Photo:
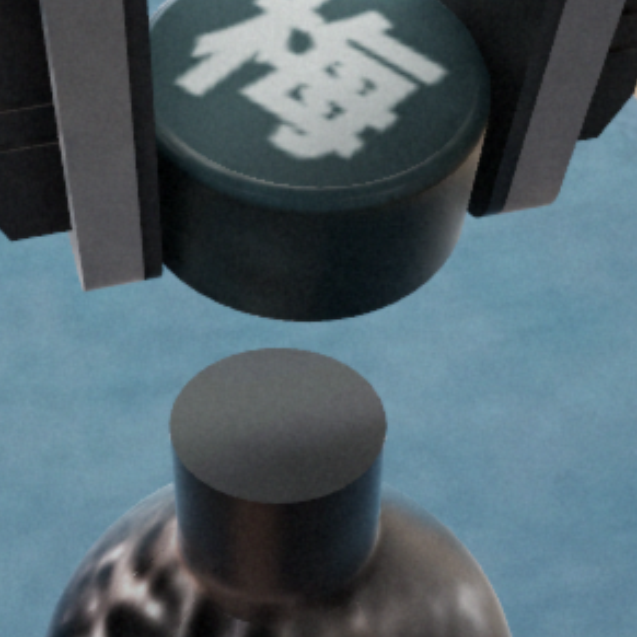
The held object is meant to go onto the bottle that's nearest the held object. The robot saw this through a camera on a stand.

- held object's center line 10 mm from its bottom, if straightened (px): (301, 95)

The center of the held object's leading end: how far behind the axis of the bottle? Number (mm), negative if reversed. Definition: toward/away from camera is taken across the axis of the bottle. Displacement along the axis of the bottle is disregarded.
-5.6

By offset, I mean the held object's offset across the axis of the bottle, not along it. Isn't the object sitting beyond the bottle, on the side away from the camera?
No
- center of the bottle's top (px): (278, 420)
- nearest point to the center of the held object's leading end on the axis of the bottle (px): (277, 156)
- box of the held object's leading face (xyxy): [134, 79, 465, 323]
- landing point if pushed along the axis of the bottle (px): (297, 458)
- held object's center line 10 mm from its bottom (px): (306, 110)
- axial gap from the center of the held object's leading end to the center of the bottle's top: 35.0 mm

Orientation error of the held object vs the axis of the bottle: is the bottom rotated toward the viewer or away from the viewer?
away

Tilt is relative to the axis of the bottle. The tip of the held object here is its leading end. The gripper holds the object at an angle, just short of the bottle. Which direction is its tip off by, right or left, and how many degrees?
Left, 3 degrees
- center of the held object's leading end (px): (300, 192)
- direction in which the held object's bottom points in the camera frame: [-0.05, 0.59, 0.80]
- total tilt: 12 degrees
